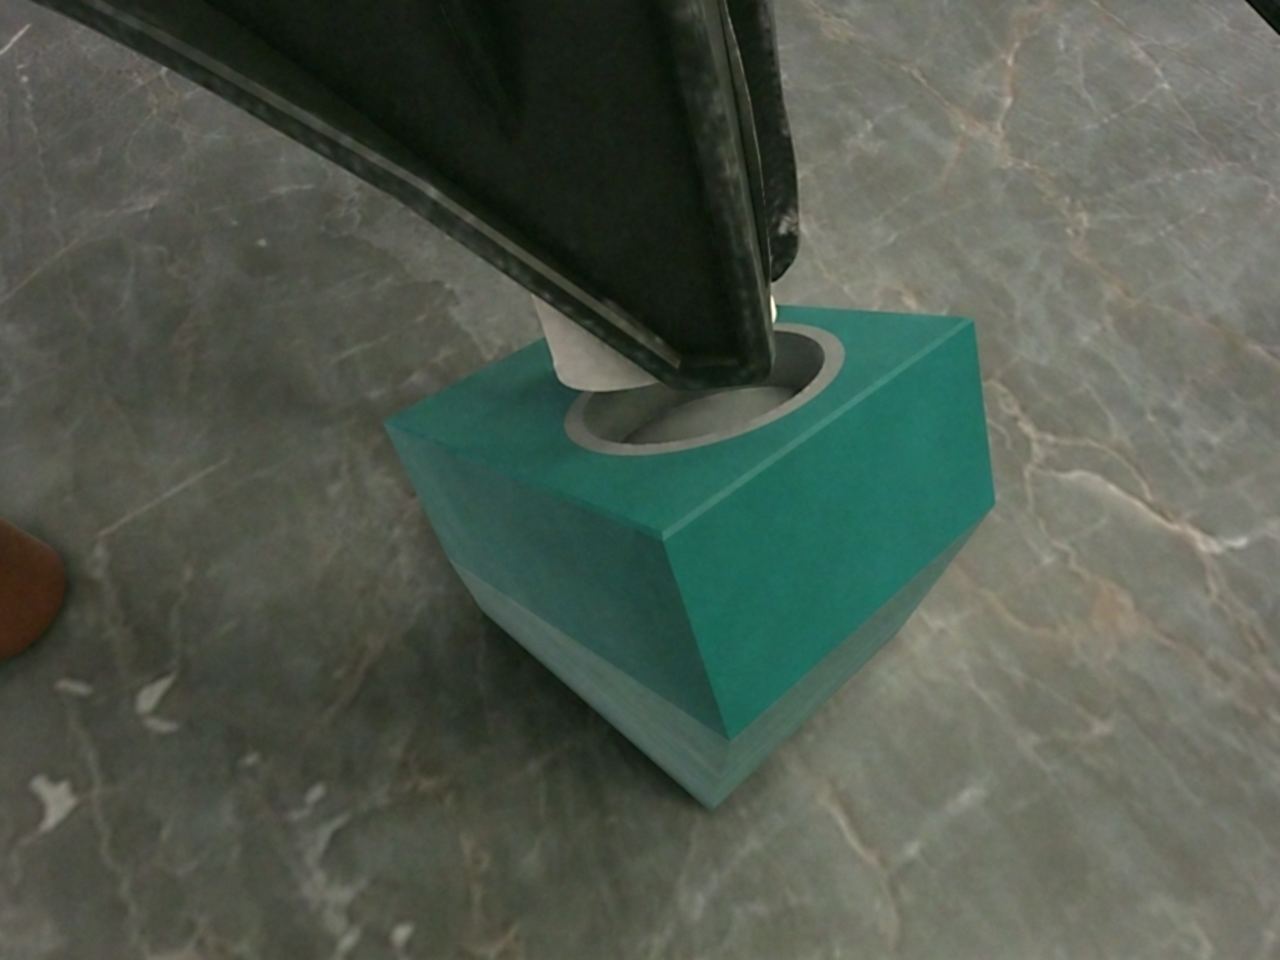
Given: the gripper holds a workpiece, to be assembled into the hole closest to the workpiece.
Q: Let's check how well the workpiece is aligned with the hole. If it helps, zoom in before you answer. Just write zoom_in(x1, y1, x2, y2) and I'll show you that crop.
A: zoom_in(420, 170, 950, 700)
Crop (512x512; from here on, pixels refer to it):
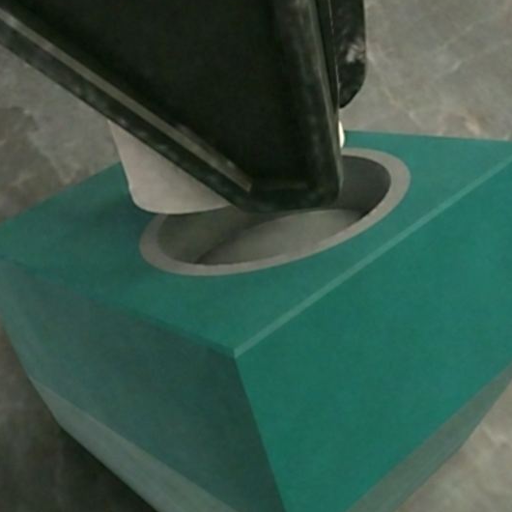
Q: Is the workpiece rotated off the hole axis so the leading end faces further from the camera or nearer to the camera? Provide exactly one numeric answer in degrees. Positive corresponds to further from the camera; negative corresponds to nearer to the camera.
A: -1
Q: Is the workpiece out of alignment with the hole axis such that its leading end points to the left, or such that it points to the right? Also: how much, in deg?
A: 0 degrees
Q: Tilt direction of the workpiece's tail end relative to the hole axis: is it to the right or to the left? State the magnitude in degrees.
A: 0 degrees
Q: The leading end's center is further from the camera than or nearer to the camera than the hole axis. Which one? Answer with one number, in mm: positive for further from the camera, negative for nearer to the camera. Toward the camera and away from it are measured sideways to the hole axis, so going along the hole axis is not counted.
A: 3.6
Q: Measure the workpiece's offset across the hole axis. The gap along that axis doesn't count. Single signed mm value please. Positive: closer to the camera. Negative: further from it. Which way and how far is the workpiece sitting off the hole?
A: -3.6
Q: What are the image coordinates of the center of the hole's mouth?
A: (270, 204)
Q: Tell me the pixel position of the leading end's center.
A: (236, 165)
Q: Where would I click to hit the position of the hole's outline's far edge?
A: (258, 167)
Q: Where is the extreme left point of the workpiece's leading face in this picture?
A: (133, 196)
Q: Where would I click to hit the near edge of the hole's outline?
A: (286, 253)
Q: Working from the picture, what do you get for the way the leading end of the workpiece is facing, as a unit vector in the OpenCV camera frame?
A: [0.28, 0.86, 0.44]
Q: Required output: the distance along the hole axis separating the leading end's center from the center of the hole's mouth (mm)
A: 5.7 mm
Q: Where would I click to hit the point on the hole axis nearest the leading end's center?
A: (259, 167)
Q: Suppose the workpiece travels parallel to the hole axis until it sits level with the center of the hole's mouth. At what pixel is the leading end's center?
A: (247, 201)
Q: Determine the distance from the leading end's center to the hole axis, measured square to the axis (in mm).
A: 4.7 mm
